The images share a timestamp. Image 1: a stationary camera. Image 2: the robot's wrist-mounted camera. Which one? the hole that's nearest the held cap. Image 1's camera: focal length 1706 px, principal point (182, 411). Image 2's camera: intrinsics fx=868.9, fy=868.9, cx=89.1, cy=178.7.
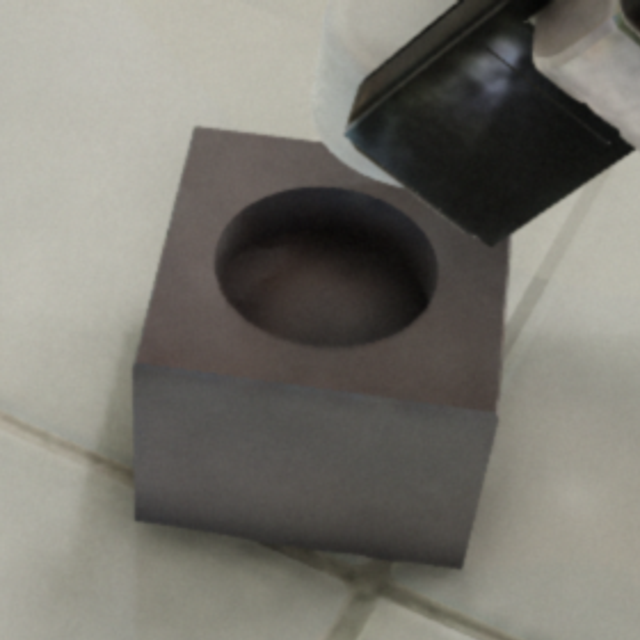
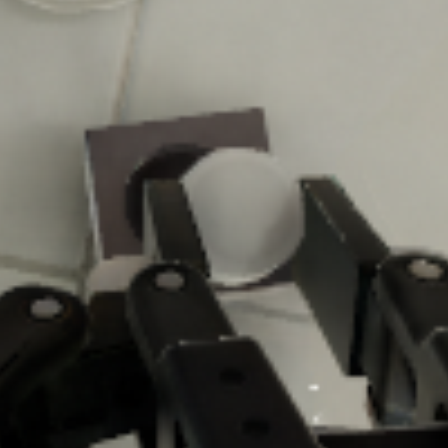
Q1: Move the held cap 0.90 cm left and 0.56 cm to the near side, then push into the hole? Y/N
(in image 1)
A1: Yes. It's already straight, so go ahead.
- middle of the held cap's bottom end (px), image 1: (423, 115)
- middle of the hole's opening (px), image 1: (325, 263)
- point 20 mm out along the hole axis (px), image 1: (339, 137)
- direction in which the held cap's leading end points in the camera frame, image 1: [-0.03, 0.65, 0.76]
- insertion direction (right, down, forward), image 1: [-0.01, 0.64, 0.77]
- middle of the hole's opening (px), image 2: (183, 200)
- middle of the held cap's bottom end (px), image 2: (229, 221)
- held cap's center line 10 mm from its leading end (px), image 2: (239, 212)
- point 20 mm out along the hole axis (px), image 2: (195, 182)
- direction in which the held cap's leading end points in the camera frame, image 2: [-0.03, 0.20, 0.98]
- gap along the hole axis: 1.99 cm
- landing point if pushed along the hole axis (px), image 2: (214, 236)
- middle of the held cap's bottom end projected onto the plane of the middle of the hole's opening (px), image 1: (403, 240)
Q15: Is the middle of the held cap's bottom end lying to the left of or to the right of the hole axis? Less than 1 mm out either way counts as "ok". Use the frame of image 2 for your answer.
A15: right
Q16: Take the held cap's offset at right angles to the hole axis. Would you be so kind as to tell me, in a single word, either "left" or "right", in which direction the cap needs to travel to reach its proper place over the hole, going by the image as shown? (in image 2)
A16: left
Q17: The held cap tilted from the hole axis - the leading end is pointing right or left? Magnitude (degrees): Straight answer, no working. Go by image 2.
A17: 1 degree left
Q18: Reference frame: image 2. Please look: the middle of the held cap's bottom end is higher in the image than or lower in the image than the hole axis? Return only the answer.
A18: lower
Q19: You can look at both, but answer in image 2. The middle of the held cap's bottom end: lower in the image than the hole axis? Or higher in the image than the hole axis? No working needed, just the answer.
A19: lower
